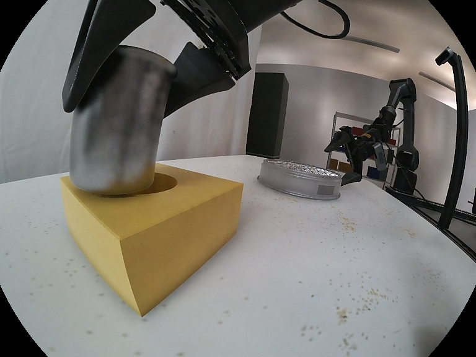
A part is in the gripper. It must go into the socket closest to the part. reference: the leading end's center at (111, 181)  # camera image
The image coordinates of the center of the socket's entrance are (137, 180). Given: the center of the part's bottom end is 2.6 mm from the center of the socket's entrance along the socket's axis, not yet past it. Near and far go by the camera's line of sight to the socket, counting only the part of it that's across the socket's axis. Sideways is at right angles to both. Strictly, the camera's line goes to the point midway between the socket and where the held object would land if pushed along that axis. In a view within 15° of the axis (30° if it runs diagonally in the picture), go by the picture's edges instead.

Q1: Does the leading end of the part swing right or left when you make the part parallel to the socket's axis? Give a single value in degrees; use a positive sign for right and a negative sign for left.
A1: 4.1

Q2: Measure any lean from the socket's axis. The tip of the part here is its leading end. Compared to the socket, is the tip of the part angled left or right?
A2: Left.

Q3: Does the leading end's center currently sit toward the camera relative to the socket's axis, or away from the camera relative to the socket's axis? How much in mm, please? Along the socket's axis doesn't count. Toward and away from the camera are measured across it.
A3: Hard to tell from this view: somewhere between 17 mm toward and 5 mm toward. I'd look again from closer, or from another side.

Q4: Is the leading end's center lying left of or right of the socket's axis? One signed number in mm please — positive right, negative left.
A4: -20

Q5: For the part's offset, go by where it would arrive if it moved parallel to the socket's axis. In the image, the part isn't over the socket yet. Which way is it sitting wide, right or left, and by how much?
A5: Left, 20 mm
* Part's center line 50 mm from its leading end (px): (119, 108)
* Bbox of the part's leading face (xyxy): [71, 171, 151, 195]
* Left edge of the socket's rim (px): (98, 181)
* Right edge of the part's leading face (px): (151, 182)
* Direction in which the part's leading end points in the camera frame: [-0.19, 0.97, 0.18]
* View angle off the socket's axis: 74.6°
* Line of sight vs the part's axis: 74.5°
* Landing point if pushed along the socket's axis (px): (111, 184)
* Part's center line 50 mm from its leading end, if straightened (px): (114, 107)
